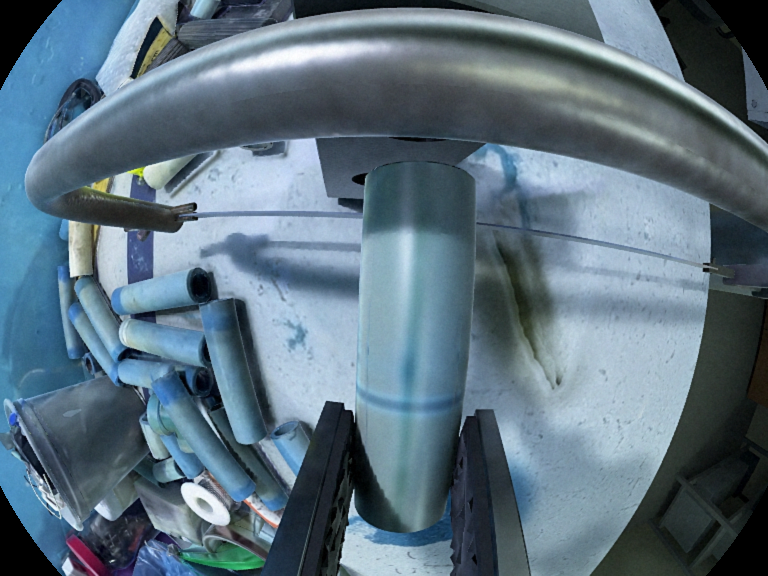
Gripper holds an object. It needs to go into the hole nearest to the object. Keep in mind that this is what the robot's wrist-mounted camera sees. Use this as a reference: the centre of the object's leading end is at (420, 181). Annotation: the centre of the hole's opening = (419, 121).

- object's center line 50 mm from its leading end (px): (409, 405)
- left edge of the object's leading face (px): (366, 180)
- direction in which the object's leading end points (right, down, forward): [0.05, -1.00, -0.03]
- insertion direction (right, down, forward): [0.04, -0.99, -0.11]
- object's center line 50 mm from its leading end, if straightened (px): (409, 398)
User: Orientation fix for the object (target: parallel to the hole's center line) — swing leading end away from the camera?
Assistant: no
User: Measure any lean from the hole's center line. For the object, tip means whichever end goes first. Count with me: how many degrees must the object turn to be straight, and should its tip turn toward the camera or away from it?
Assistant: 5 degrees, toward the camera.
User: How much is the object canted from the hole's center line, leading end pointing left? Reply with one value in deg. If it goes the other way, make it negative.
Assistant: 0
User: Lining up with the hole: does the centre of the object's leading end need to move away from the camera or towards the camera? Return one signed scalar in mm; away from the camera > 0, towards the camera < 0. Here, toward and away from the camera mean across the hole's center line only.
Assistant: -0.2
